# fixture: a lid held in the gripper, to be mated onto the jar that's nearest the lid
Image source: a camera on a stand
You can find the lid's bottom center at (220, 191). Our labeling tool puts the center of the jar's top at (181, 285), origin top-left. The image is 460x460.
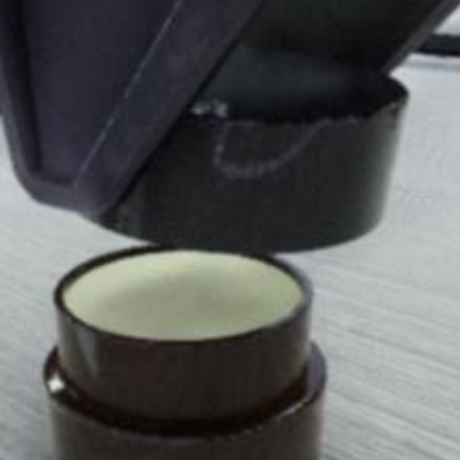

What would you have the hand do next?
Swing the lid's top 5 degrees to the left and 2 degrees further from the camera, pivoting on its bottom. Shift the lid 0.006 m to the left and 0.004 m further from the camera. Then slide it straight on.
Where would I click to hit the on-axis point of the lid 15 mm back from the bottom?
(230, 80)
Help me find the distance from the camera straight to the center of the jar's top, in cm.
12.5 cm
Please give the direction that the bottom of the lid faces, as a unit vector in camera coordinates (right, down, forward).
[-0.04, 0.86, 0.51]
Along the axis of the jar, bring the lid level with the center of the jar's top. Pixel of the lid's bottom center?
(219, 296)
